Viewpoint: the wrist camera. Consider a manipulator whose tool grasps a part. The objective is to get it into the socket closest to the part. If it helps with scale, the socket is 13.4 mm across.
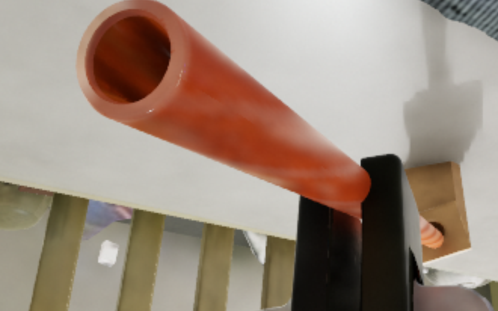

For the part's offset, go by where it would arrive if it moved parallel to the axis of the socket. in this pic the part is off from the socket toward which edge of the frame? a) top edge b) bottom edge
b

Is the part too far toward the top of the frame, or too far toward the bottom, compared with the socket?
Too far toward the bottom

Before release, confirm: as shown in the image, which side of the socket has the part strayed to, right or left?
Right

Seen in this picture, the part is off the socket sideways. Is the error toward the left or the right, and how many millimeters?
Toward the right, 2.0 mm

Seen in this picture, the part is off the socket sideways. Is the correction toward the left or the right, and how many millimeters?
Toward the left, 2.0 mm
